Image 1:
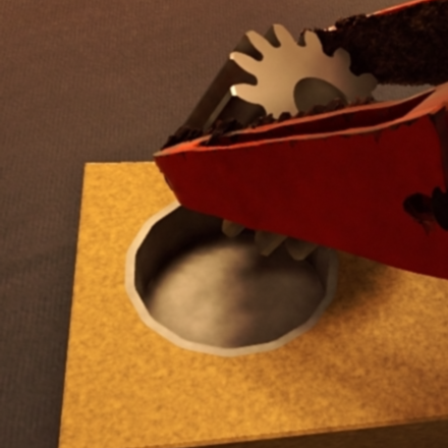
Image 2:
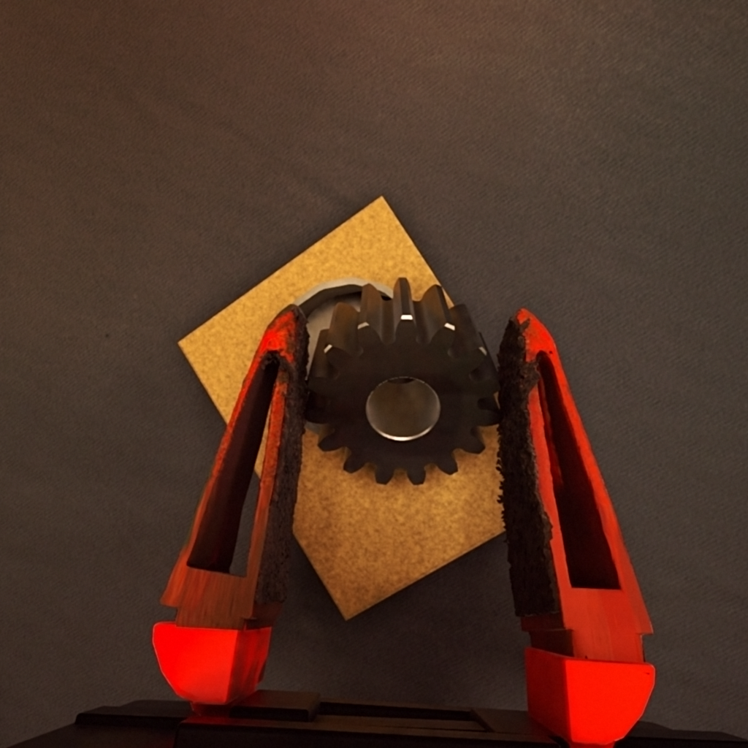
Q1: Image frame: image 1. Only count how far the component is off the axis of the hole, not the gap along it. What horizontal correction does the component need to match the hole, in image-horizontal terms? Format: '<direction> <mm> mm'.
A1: left 8 mm
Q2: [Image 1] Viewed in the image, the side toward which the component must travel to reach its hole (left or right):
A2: Left
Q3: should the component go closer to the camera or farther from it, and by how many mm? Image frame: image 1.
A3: closer to the camera, 15 mm
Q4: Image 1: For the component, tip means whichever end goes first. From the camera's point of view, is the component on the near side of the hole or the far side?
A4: The far side.
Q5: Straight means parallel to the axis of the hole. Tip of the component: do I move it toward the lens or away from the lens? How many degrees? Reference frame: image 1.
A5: Toward the lens, 6°
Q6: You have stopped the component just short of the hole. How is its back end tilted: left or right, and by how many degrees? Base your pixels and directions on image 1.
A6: Right, 27°
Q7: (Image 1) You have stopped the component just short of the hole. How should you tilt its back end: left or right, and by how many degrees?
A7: Left, 27°
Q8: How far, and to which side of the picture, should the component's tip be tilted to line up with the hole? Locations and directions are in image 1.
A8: 27° to the right
